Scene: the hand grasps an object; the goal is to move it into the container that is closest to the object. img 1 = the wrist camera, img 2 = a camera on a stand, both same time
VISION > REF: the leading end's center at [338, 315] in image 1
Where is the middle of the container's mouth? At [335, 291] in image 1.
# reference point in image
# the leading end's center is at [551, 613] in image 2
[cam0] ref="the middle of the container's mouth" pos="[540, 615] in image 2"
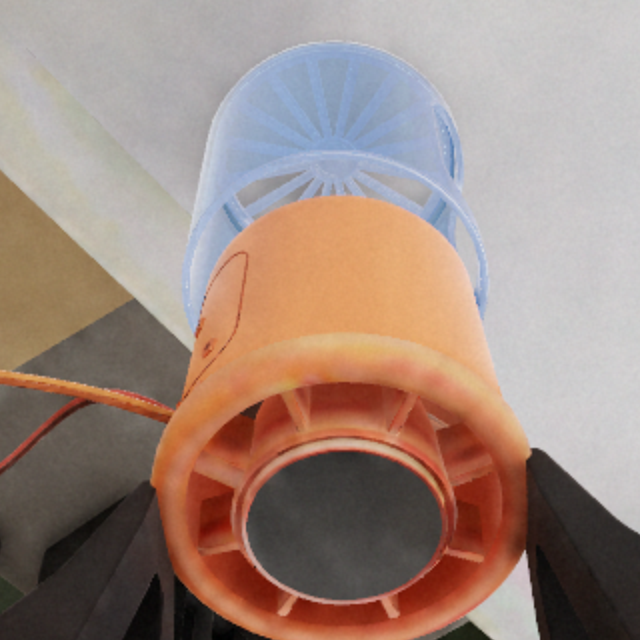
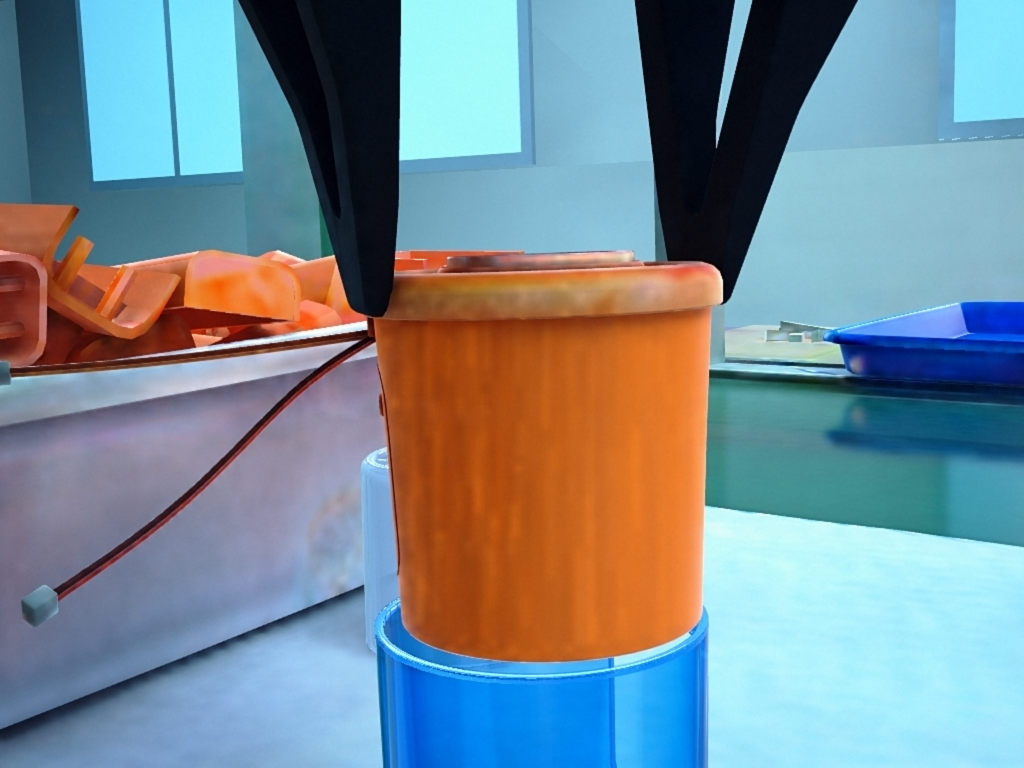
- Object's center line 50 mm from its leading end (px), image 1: [343, 490]
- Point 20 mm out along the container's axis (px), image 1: [335, 354]
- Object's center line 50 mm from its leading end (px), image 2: [541, 311]
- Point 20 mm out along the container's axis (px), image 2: [537, 499]
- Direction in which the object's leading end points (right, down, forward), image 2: [0.03, 0.99, 0.11]
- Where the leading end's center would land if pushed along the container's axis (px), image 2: [551, 622]
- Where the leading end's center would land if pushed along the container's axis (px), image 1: [338, 310]

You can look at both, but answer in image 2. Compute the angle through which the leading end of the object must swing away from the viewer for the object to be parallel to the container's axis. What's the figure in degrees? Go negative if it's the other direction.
+1.4

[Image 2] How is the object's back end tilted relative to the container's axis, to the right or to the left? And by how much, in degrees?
Left, 0.2°

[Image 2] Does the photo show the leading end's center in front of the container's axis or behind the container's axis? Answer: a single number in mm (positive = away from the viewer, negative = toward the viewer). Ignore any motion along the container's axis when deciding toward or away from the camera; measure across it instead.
-3.9

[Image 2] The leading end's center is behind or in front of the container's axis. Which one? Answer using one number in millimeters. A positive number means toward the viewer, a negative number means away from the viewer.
+3.9
